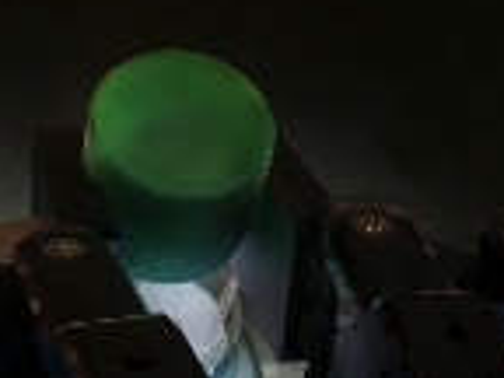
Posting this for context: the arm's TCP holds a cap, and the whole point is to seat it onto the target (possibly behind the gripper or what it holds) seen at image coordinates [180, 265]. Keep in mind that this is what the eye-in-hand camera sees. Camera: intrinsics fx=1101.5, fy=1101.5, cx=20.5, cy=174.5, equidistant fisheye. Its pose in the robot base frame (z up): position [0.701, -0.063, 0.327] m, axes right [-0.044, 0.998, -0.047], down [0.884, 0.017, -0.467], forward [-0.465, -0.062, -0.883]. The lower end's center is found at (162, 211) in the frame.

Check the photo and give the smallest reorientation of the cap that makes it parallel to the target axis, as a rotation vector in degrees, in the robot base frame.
[3, 7, 0]
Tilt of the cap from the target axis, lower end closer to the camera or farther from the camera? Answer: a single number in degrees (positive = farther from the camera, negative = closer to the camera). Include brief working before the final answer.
If it were straight, the cap would be seen about 26° from end-on
It's seen about 33° from end-on
Its top leans 33 - 26 = 7° farther from the camera, so its lower end points closer to the camera
So: -7
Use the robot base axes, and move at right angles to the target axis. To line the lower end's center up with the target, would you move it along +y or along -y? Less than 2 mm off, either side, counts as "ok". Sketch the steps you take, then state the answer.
Move right ≈ 4.3 mm, along [0.18, 0.98, 0.00]
Move farther from the camera ≈ 0.4 mm, along [-0.98, 0.18, 0.00]
y: 4.3 × 0.98 + 0.4 × 0.18 = 4.3 mm
So: +y
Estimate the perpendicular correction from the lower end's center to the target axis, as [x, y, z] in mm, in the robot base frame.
[0.4, 4.3, 0.0]
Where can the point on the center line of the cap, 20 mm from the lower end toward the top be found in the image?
(181, 130)
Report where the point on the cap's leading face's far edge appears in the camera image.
(174, 144)
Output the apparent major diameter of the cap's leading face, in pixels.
168 px
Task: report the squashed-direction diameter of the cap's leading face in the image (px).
140 px
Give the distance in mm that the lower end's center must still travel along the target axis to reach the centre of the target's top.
19.3 mm
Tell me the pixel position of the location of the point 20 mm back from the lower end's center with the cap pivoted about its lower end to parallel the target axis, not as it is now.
(172, 144)
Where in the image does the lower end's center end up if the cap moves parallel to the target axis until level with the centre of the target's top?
(154, 263)
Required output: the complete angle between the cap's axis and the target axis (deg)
7 deg
